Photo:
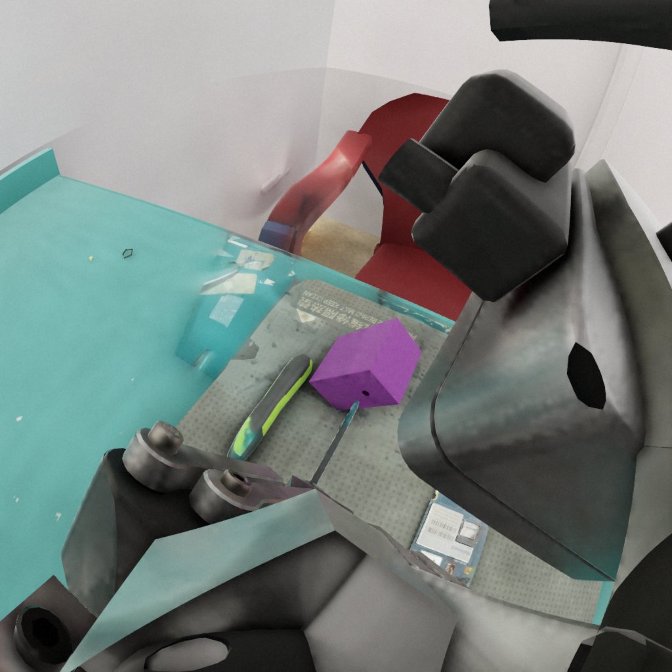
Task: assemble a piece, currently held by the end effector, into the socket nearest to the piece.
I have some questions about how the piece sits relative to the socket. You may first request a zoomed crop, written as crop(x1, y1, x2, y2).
crop(310, 340, 410, 440)
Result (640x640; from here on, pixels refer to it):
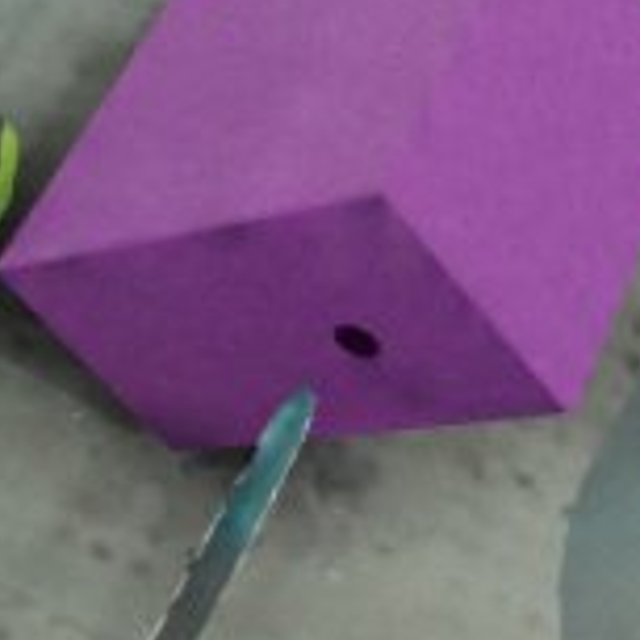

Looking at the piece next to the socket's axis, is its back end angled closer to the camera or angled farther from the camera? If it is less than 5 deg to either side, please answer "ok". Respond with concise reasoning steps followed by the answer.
Leading end at (305, 395)
20 mm back along its center line: (222, 551)
If it were straight, that would be at (212, 568)
The difference has a component of 16.0 px closer to the camera
At about 4.58 px/mm, that's 16.0 / 4.58 = 3.5 mm
Its back end leans asin(3.5 / 20) = 10° that way, so its leading end points farther from the camera
So: closer

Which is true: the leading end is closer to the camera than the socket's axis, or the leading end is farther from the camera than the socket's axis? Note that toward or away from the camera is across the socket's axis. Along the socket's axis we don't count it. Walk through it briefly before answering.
Leading end at (305, 395), socket at (356, 341)
Gap along the axis ≈ 6.5 mm
Pushed straight in, it lands at (333, 342)
Its miss has a component of 11.4 px farther from the camera
Scale that way ≈ 5.41 px/mm
Offset = 11.4 / 5.41 = 2.1 mm
So: farther

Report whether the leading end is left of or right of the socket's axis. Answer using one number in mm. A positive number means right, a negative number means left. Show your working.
Leading end at (305, 395), socket at (356, 341)
Gap along the axis ≈ 6.5 mm
Pushed straight in, it lands at (333, 342)
Its miss has a component of 20.5 px left
Scale that way ≈ 10.52 px/mm
Offset = 20.5 / 10.52 = 1.9 mm
So: -1.9
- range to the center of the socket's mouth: 19.9 cm
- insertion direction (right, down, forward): [0.44, -0.67, 0.60]
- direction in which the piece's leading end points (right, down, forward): [0.40, -0.55, 0.73]
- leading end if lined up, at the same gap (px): (329, 394)
